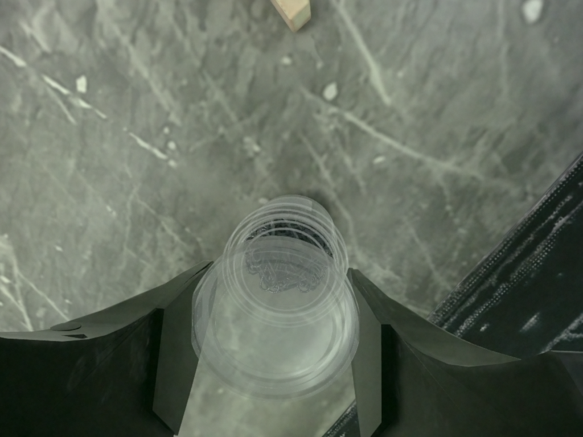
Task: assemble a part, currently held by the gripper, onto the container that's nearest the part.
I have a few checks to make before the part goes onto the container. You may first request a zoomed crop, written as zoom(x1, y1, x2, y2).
zoom(160, 167, 430, 437)
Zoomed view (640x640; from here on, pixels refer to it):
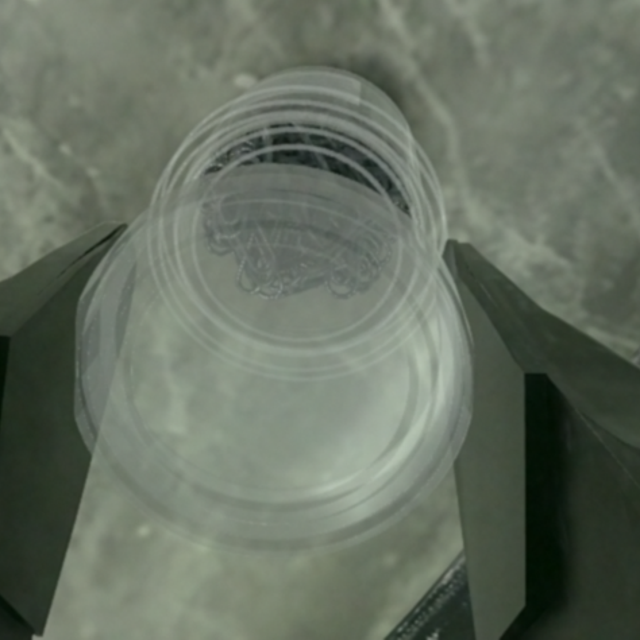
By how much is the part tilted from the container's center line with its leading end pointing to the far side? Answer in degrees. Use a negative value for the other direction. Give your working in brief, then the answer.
Leading end at [276, 343]
10 mm back along its center line: [270, 376]
If it were straight, that would be at [268, 379]
The difference has a component of 3.4 px to the near side
At about 6.06 px/mm, that's 3.4 / 6.06 = 0.6 mm
Its back end leans asin(0.6 / 10) = 3° that way, so its leading end points to the far side
=> 3
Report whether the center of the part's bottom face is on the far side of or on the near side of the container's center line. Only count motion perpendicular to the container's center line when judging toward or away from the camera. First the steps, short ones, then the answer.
Leading end at [276, 343], container at [295, 248]
Gap along the axis ≈ 32.3 mm
Pushed straight on, it lands at [294, 257]
Its miss has a component of 9.8 px to the far side
Scale that way ≈ 4.71 px/mm
Offset = 9.8 / 4.71 = 2.1 mm
=> far side
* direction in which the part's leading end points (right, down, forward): [0.04, -0.21, 0.98]
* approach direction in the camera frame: [0.07, -0.25, 0.96]
